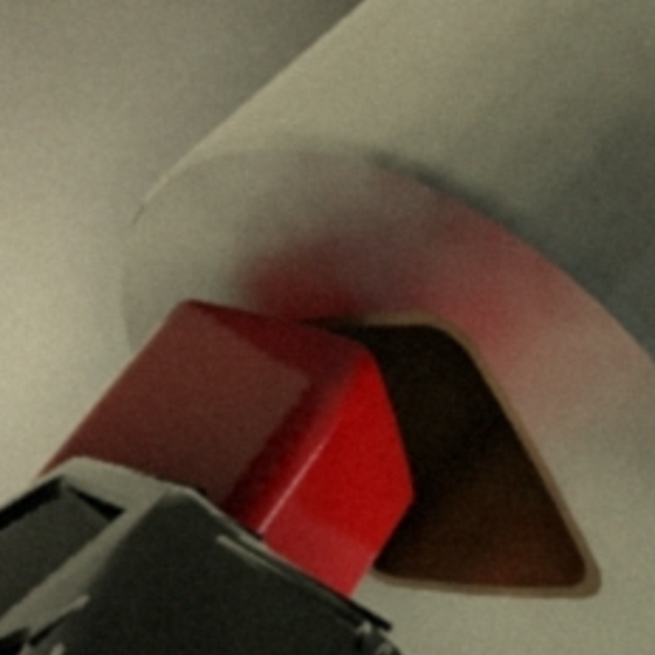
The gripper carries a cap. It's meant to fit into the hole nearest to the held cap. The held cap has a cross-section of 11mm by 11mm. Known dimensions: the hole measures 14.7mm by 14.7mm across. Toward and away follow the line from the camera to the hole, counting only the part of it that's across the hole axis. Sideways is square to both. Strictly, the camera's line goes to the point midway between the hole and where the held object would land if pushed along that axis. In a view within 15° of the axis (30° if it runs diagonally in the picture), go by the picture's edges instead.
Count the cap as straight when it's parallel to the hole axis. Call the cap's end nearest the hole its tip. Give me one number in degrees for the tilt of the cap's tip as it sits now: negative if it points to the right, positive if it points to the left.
+6°
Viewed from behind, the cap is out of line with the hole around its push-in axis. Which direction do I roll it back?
Counterclockwise
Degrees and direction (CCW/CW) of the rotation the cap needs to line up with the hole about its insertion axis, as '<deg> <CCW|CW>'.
22 CCW
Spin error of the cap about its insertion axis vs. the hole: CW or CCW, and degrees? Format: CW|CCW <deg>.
CW 22
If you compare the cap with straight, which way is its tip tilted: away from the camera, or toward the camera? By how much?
Toward the camera, 2 degrees
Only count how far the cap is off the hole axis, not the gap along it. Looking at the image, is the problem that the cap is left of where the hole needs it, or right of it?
It's left of it.
